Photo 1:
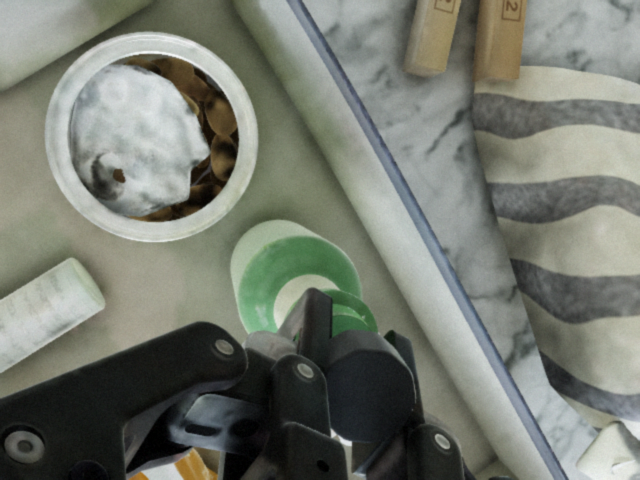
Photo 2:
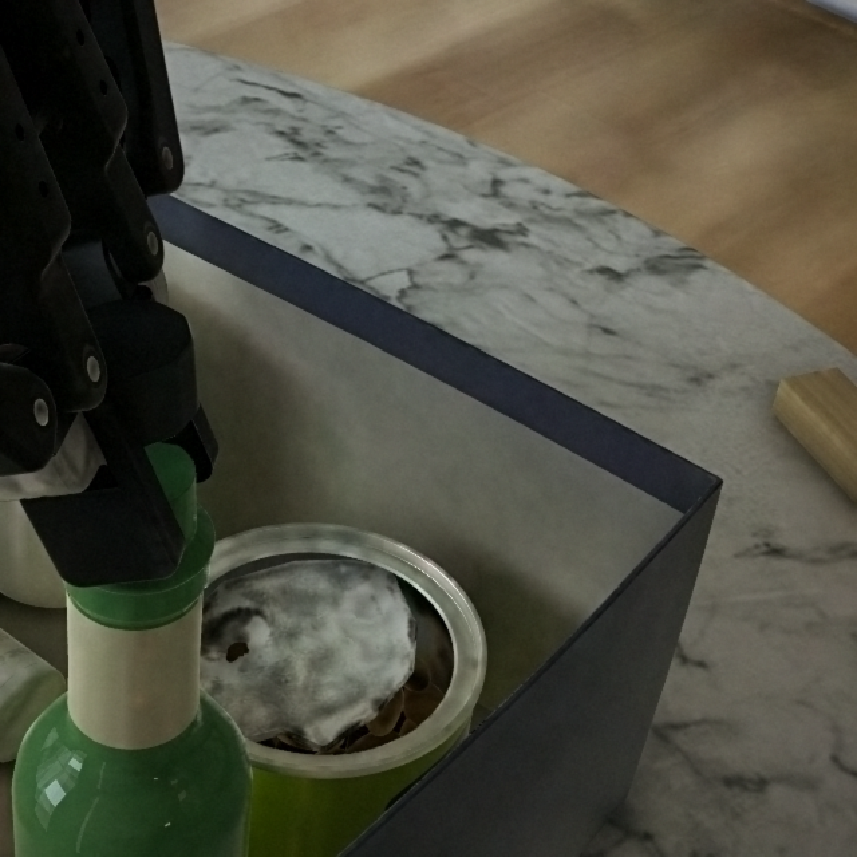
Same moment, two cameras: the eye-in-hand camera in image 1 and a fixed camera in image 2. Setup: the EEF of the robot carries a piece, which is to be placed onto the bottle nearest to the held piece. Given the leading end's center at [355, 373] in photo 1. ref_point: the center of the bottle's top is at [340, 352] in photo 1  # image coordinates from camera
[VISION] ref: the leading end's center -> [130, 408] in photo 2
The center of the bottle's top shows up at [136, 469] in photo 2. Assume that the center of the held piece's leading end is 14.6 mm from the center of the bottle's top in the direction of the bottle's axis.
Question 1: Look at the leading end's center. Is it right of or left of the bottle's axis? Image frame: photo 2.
left

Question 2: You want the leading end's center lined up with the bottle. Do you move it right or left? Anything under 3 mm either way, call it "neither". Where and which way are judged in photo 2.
neither

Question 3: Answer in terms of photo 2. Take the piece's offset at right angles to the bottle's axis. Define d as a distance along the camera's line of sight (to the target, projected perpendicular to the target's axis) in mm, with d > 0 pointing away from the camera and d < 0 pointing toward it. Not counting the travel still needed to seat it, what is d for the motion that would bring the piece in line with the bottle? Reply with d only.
1

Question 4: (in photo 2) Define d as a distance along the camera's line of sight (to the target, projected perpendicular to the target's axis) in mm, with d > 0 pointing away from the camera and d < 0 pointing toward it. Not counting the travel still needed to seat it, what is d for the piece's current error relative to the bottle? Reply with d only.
-1

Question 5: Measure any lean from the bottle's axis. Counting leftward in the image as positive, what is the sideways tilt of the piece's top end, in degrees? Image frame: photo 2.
6.0°

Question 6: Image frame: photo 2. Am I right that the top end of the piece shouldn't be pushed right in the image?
No

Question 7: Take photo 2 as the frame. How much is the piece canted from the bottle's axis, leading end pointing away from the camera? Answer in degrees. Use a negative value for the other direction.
-1.2

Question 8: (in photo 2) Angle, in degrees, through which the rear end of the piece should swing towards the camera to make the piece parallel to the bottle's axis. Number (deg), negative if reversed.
1.2

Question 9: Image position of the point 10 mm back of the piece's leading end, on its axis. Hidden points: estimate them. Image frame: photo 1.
[362, 389]

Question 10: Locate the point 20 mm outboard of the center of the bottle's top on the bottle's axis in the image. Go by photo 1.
[356, 373]

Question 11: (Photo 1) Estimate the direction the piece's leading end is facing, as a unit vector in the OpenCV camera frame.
[-0.11, -0.18, 0.98]

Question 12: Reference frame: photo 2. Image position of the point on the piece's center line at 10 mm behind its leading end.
[124, 359]

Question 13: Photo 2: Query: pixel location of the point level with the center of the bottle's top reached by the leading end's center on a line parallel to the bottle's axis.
[130, 474]

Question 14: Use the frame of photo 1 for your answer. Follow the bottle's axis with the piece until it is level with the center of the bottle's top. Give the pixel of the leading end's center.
[344, 357]
